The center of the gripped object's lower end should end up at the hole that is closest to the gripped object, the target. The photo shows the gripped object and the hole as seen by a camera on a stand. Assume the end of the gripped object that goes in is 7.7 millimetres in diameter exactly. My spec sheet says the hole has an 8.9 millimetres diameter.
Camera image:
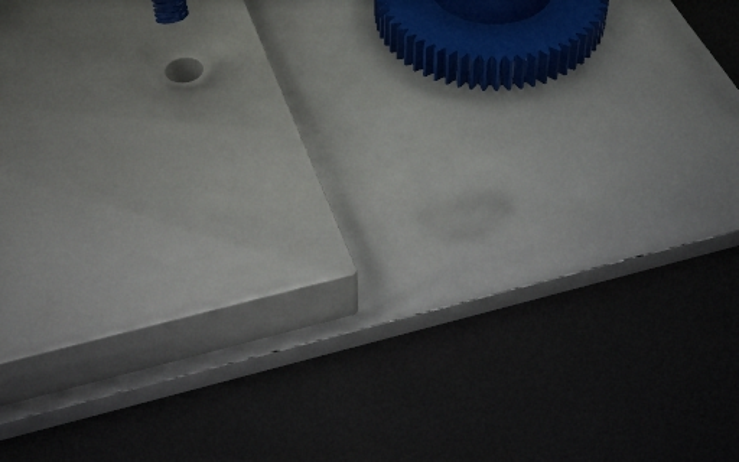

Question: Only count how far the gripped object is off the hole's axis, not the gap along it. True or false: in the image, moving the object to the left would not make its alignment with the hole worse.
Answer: False

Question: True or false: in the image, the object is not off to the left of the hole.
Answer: False

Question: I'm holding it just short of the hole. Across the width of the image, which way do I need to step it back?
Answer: To the right.

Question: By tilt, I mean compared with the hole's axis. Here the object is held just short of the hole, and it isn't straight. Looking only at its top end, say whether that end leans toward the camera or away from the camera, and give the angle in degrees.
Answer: Away from the camera, 18°

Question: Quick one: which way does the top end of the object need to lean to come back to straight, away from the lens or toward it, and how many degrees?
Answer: Toward the lens, 18°

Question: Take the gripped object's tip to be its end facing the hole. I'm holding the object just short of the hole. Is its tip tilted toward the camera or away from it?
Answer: Toward the camera.

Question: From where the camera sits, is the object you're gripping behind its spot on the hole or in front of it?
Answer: In front

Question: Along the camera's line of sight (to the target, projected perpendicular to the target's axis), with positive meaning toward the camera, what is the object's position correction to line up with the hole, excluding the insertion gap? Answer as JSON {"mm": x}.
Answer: {"mm": -5.3}
